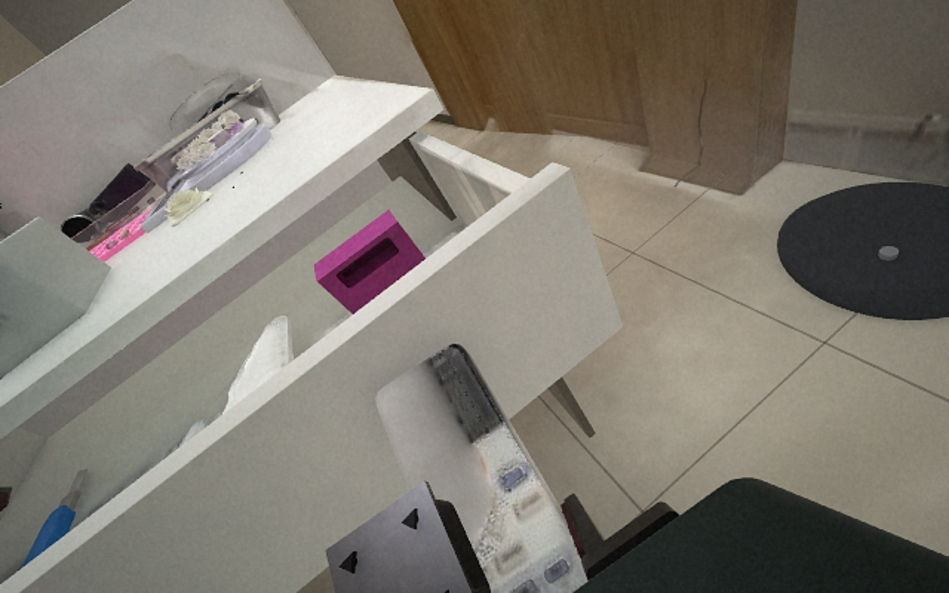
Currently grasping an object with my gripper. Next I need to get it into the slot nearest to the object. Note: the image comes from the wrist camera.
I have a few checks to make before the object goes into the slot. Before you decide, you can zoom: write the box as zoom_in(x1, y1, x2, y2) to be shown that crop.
zoom_in(130, 13, 710, 593)
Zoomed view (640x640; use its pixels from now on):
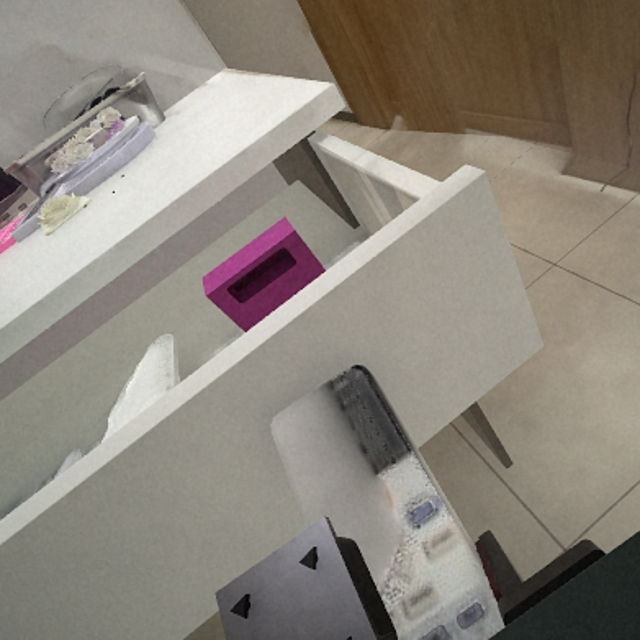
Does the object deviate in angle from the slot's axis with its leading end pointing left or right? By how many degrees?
left, 1°
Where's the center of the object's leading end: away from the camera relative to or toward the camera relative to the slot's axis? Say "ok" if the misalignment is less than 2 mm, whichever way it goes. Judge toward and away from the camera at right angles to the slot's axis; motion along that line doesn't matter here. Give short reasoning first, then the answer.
Leading end at (319, 393), slot at (262, 275)
Gap along the axis ≈ 155.2 mm
Pushed straight in, it lands at (260, 264)
Its miss has a component of 11.2 px toward the camera
Scale that way ≈ 1.17 px/mm
Offset = 11.2 / 1.17 = 9.6 mm
Answer: toward
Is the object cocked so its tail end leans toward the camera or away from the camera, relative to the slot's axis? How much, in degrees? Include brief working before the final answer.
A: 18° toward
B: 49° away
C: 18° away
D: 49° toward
Leading end at (319, 393)
50 mm back along its center line: (364, 488)
If it were straight, that would be at (356, 474)
The difference has a component of 21.4 px away from the camera
At about 1.42 px/mm, that's 21.4 / 1.42 = 15.1 mm
Its tail end leans asin(15.1 / 50) = 18° that way, so its leading end points toward the camera
Answer: C
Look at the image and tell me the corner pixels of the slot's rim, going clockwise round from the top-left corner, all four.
(225, 289), (284, 245), (298, 263), (241, 305)
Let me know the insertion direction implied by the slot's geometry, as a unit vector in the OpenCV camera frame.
[-0.41, -0.49, 0.77]
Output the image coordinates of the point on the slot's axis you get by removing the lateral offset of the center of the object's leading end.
(321, 407)
